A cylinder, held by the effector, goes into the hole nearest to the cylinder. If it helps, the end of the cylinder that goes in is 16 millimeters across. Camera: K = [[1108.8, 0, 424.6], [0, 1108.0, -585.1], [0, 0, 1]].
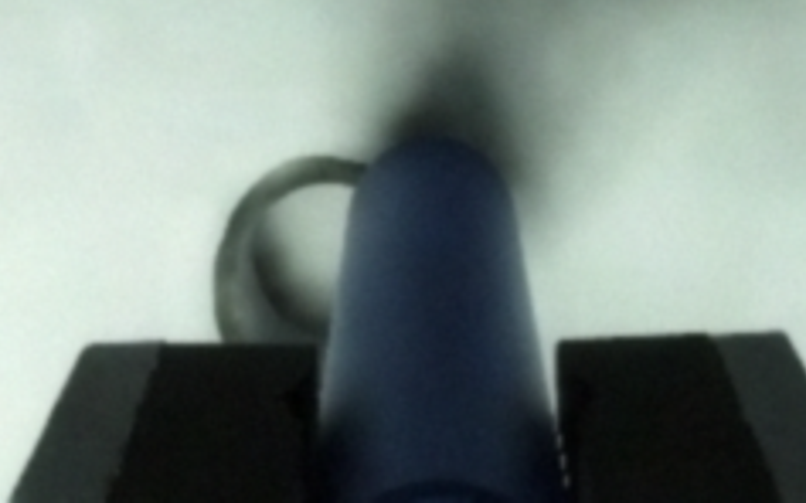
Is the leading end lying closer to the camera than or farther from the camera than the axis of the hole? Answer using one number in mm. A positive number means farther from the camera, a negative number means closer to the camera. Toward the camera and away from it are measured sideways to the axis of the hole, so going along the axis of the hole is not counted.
-6.6
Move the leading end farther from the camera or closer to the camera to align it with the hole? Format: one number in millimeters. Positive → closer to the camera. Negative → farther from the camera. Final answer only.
-6.6
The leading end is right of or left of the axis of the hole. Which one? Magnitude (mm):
9.0 mm right
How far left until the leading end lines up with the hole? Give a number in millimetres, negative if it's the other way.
9.0
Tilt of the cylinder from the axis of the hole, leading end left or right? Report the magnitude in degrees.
1 degree left
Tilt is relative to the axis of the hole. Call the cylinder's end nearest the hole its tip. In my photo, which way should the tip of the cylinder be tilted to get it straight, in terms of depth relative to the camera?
Toward the camera
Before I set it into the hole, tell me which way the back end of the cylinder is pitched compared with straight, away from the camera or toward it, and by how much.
Toward the camera by 2°
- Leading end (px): [431, 229]
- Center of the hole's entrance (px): [327, 285]
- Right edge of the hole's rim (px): [418, 301]
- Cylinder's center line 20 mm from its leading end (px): [433, 353]
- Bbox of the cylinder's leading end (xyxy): [345, 133, 517, 329]
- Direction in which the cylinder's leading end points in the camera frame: [0.00, 0.24, 0.97]
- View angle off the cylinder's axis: 22 degrees
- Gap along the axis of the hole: 1.2 mm
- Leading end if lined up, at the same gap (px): [326, 293]
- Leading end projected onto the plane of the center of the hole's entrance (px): [431, 223]
